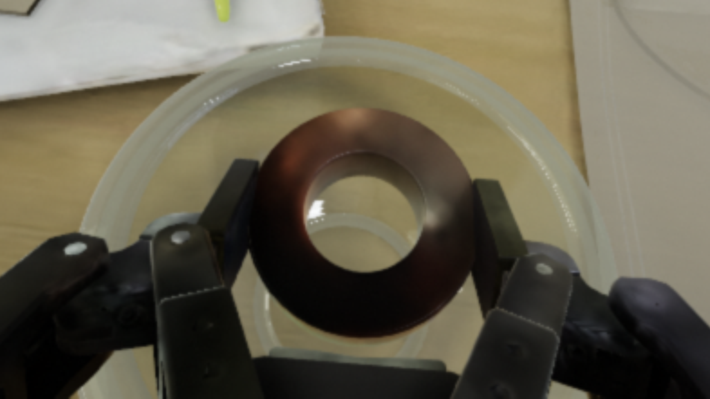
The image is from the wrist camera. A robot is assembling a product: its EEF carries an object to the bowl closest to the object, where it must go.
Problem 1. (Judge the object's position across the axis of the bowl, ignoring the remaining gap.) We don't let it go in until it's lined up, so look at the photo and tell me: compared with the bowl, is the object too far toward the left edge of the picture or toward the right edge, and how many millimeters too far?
Toward the right edge, 2 mm
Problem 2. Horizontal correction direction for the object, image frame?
left
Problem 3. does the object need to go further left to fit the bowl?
yes
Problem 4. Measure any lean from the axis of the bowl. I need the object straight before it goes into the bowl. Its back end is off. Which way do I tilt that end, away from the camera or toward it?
Away from the camera.
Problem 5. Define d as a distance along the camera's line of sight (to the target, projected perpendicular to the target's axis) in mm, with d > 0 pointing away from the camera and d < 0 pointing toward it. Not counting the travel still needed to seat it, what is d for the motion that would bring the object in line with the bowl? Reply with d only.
6
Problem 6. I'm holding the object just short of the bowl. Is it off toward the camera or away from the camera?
It's off toward the camera.
